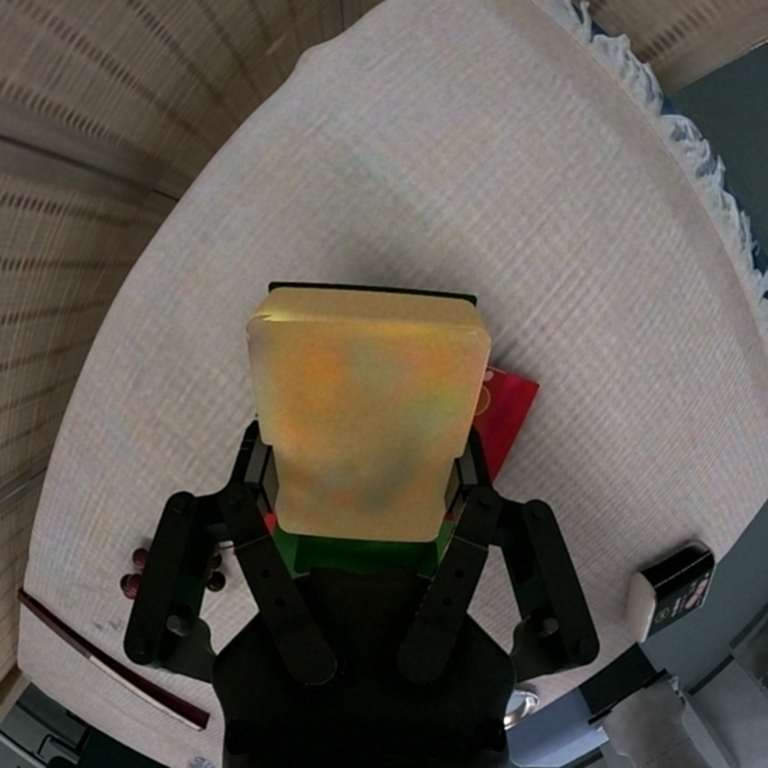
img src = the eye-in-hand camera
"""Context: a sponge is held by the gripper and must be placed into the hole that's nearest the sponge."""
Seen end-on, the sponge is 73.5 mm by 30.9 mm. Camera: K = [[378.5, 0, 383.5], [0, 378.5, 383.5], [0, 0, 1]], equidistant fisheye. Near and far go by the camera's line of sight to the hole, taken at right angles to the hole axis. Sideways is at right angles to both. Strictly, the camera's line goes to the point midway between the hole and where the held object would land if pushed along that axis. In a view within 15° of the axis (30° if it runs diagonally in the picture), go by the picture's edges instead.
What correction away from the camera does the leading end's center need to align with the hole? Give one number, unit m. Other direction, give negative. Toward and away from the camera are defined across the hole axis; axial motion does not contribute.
-0.0064
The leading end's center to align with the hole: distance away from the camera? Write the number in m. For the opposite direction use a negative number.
-0.0064
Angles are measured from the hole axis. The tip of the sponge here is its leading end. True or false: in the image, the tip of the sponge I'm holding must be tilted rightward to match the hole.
False
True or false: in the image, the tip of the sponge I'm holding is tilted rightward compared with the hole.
True
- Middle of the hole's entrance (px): (371, 558)
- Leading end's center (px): (359, 514)
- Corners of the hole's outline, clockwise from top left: (302, 517), (436, 542), (441, 594), (292, 572)
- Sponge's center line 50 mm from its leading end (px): (363, 440)
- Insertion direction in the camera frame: [-0.31, 0.79, 0.53]
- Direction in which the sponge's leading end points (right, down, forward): [-0.07, 0.83, 0.56]
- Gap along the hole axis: 0.0196 m
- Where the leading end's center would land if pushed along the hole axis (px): (349, 535)
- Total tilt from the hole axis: 14.0°
